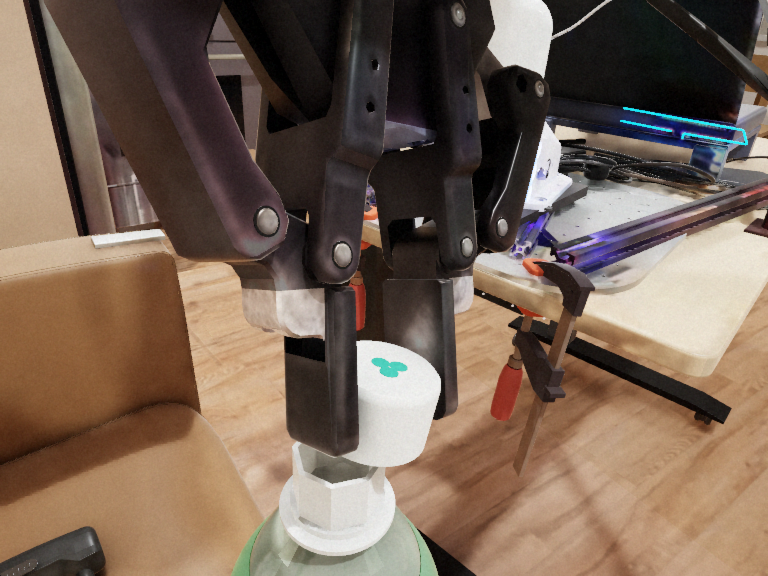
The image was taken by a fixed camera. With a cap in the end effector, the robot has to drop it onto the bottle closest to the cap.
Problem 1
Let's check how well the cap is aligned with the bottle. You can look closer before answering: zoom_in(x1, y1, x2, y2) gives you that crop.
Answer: zoom_in(260, 300, 490, 530)
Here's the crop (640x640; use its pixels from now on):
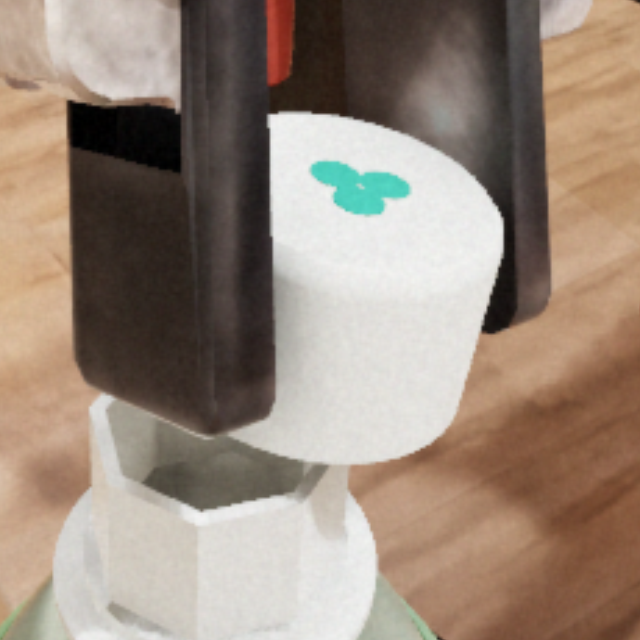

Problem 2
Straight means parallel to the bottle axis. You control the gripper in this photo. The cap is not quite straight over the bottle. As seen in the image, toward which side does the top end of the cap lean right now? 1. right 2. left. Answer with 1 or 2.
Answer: 1

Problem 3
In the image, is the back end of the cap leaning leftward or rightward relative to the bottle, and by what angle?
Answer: Rightward, 10°

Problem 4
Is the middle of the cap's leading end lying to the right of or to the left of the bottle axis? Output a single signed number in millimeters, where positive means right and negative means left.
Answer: +8

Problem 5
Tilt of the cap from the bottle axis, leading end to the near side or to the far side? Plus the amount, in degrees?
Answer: Near side, 8 degrees

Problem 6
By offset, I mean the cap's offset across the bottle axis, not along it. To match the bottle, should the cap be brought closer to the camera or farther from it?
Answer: Closer

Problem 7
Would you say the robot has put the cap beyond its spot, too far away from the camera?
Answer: Yes

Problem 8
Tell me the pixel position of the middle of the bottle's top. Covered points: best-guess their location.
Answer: (221, 419)

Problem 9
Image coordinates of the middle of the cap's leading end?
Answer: (306, 357)

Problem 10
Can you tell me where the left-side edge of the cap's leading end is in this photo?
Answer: (151, 331)

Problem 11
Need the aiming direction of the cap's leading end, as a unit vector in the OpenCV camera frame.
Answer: [-0.21, 0.92, 0.34]

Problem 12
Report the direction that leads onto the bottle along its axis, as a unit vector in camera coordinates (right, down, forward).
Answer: [-0.05, 0.88, 0.47]

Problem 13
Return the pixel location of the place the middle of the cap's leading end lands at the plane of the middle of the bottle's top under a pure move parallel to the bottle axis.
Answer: (305, 387)
